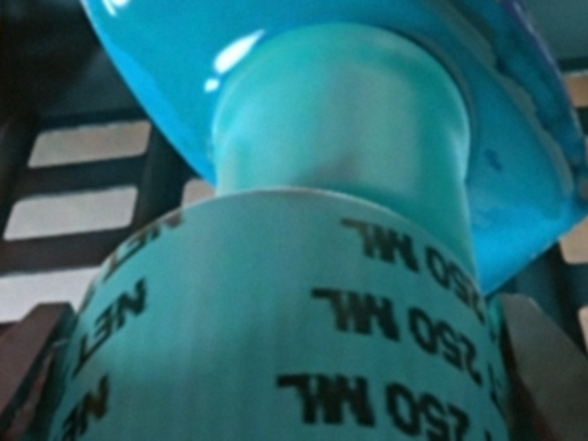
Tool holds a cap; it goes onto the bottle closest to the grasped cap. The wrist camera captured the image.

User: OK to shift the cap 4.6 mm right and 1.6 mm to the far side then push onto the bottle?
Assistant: No. Swing the cap's back end 4° to the near side, pivoting on its leading end. Then make that move, and slide it straight on.

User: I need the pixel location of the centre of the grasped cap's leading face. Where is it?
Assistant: (284, 344)

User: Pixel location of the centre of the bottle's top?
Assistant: (340, 316)

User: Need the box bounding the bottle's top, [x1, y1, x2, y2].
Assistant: [200, 198, 480, 424]

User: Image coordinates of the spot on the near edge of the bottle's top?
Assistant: (346, 197)

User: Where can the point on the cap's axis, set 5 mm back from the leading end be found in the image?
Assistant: (282, 392)

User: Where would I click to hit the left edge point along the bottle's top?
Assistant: (199, 312)

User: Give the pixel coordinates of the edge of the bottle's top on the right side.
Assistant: (481, 320)

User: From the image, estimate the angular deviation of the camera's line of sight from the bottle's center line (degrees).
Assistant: 39

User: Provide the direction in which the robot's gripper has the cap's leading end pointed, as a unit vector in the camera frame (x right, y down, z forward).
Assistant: [-0.02, -0.45, 0.89]

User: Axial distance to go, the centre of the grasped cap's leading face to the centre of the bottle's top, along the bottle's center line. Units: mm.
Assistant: 5.6 mm

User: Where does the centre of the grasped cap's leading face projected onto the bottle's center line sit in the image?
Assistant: (340, 362)

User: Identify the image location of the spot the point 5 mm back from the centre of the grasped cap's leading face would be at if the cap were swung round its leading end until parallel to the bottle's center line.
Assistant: (281, 389)

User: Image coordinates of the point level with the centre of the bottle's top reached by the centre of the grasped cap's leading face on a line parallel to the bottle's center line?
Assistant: (287, 299)
